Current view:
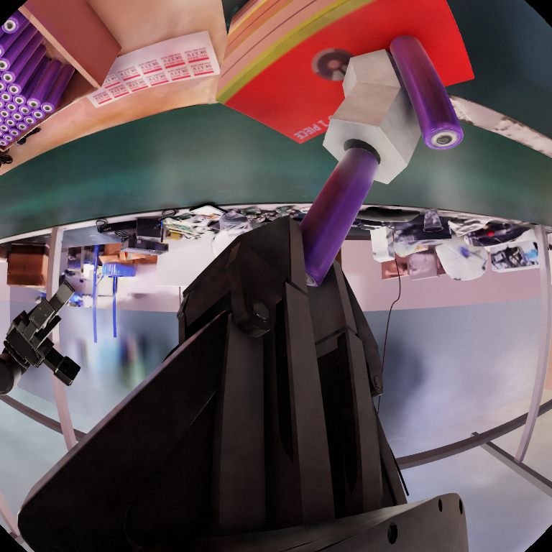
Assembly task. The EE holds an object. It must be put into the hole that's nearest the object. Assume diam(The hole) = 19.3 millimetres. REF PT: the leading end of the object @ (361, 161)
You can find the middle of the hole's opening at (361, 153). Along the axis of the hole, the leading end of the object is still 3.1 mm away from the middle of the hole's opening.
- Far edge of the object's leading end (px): (355, 172)
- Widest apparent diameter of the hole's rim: 41 px
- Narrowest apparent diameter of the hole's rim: 22 px
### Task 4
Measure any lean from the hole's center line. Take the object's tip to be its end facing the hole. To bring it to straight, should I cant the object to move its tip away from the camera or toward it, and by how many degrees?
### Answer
Tip toward the camera, 12°
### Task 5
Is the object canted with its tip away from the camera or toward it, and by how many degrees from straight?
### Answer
Tip away from the camera, 12°
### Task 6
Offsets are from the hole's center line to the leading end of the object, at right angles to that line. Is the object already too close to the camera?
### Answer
No
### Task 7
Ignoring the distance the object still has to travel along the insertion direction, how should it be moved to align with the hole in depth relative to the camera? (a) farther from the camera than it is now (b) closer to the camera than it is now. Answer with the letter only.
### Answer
b
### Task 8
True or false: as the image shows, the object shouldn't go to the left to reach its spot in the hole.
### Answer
False
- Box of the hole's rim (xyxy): [343, 138, 380, 167]
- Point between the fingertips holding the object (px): (291, 262)
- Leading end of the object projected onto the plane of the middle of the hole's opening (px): (364, 157)
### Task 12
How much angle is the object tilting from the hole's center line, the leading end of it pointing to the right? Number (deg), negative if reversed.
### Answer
-1
